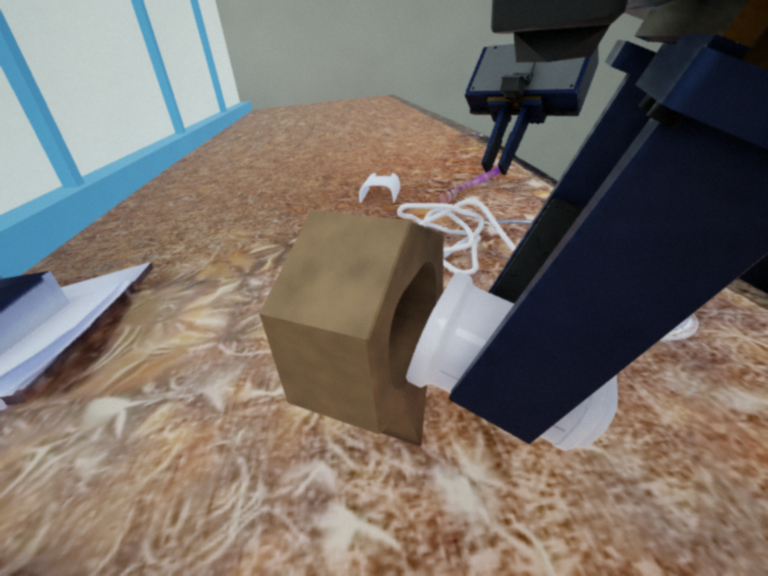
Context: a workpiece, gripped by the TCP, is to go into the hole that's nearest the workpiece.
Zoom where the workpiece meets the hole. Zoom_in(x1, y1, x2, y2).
zoom_in(320, 110, 740, 530)
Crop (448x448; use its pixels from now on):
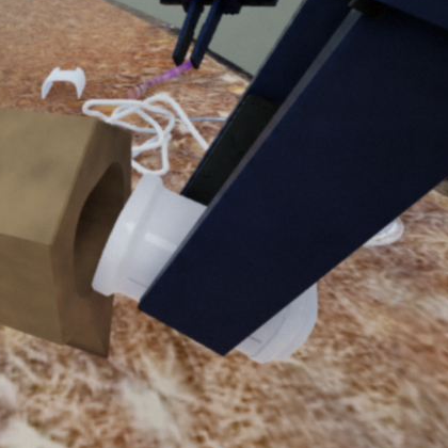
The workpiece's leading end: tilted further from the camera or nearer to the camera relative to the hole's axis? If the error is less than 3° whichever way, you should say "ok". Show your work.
If it were straight, the workpiece would be seen about 75° from end-on
It's seen about 85° from end-on
Its rear end leans 85 - 75 = 10° further from the camera, so its leading end points nearer to the camera
Answer: Nearer
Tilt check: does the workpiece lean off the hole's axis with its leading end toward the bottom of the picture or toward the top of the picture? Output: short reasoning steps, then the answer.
Leading end at (119, 228)
50 mm back along its center line: (266, 295)
If it were straight, that would be at (283, 262)
The difference has a component of 37.6 px toward the bottom of the picture
At about 3.33 px/mm, that's 37.6 / 3.33 = 11.3 mm
Its rear end leans asin(11.3 / 50) = 13° that way, so its leading end points toward the top of the picture
Answer: Up
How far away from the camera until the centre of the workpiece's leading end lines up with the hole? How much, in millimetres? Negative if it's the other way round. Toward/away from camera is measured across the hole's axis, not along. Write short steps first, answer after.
Leading end at (119, 228), hole at (102, 227)
Gap along the axis ≈ 5.0 mm
Pushed straight in, it lands at (105, 225)
Its miss has a component of 3.2 px further from the camera
Scale that way ≈ 0.86 px/mm
Offset = 3.2 / 0.86 = 3.7 mm
Answer: -3.7
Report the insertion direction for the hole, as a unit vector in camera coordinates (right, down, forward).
[-0.91, -0.16, 0.39]
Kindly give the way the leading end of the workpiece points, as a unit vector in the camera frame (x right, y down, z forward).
[-0.89, -0.40, 0.23]
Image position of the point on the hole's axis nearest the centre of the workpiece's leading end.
(116, 230)
